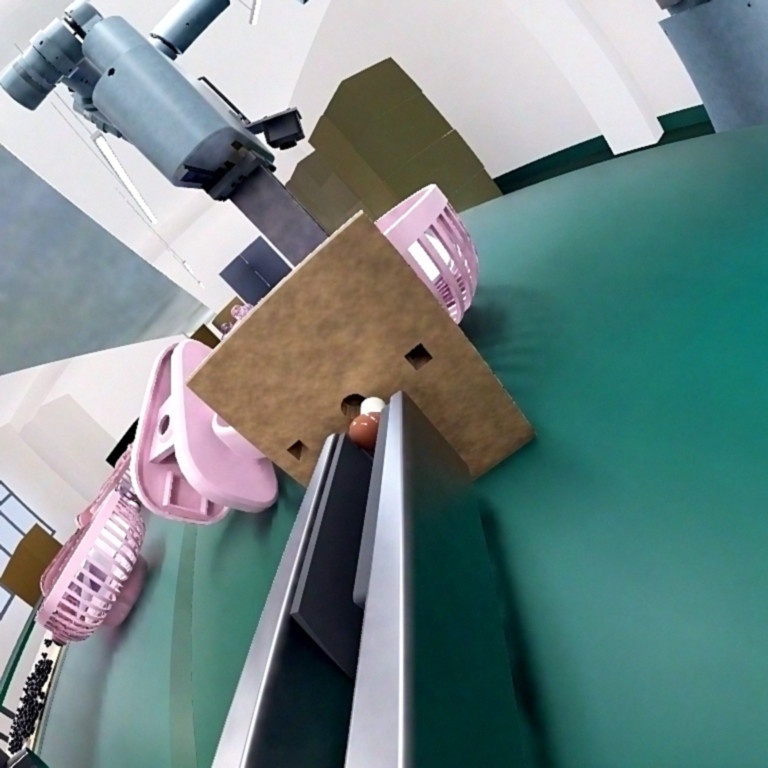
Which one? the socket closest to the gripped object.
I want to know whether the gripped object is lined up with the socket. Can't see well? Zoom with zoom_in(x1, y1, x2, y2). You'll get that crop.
zoom_in(310, 370, 430, 490)
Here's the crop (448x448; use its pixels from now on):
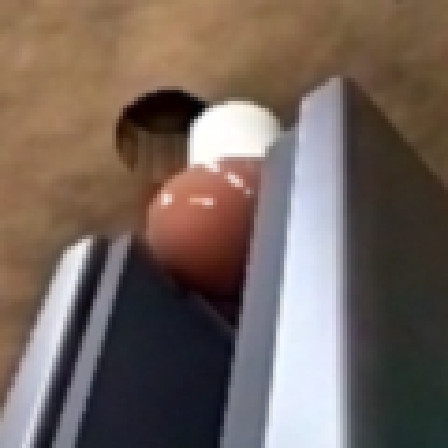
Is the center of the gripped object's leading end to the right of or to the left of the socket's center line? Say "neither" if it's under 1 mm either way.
right
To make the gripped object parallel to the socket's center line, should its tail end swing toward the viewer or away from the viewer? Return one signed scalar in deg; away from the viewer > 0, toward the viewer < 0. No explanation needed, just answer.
-11.1
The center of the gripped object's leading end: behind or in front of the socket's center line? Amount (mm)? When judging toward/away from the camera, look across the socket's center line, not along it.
0 mm
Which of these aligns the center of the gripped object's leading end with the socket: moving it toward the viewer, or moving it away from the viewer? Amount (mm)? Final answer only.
0 mm
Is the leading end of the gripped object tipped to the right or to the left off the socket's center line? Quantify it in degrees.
right, 1.8°
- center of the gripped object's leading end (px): [236, 138]
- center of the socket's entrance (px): [168, 138]
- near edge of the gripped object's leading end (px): [234, 101]
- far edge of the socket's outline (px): [171, 184]
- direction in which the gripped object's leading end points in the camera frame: [-0.05, -0.60, 0.80]
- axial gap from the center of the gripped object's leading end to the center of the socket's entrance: 1 mm
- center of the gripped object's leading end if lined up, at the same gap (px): [168, 144]
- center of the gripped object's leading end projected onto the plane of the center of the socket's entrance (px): [235, 132]
